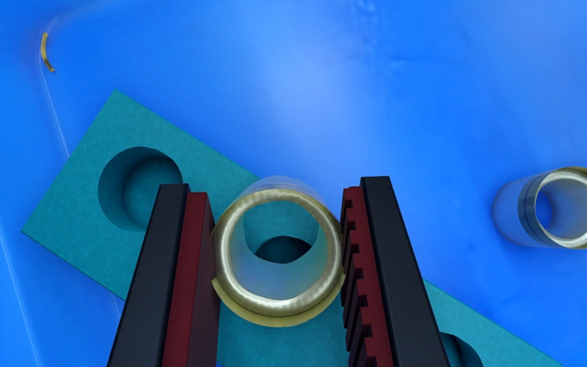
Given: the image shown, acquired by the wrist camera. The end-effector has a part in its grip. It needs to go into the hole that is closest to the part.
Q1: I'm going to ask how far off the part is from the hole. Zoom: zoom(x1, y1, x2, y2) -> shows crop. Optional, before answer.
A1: zoom(130, 7, 490, 367)
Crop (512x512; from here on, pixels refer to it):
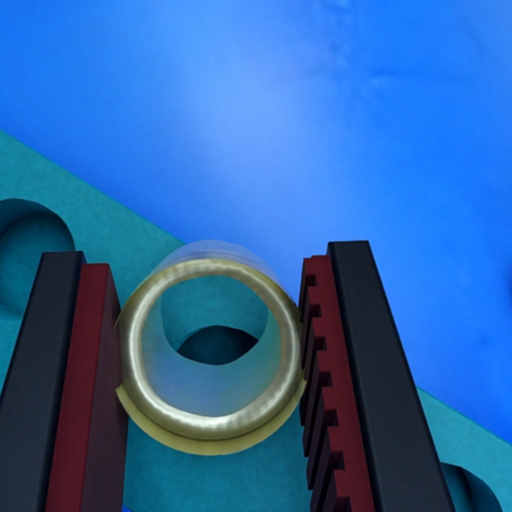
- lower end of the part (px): (213,310)
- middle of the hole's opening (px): (219,389)
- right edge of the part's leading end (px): (286,310)
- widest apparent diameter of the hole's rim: 130 px
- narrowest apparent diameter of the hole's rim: 127 px
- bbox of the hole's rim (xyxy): [156, 325, 283, 454]
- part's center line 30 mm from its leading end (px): (210,358)
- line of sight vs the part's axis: 10 degrees
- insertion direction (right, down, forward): [0.04, 0.11, 0.99]
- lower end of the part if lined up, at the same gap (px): (212,401)
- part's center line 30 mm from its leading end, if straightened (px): (196,307)
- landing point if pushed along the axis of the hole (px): (220,312)
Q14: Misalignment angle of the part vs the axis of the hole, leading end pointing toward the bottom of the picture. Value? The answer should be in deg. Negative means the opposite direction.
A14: -11
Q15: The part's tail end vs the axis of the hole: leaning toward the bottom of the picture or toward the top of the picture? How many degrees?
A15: down, 11 degrees
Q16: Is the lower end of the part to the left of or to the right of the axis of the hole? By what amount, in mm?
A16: 0 mm
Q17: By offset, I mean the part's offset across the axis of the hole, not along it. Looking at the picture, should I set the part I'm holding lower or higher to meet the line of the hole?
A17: lower
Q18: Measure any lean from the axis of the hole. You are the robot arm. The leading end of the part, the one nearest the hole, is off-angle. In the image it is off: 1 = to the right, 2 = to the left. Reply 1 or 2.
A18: 2
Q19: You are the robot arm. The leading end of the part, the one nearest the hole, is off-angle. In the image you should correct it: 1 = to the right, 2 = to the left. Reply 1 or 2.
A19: 1
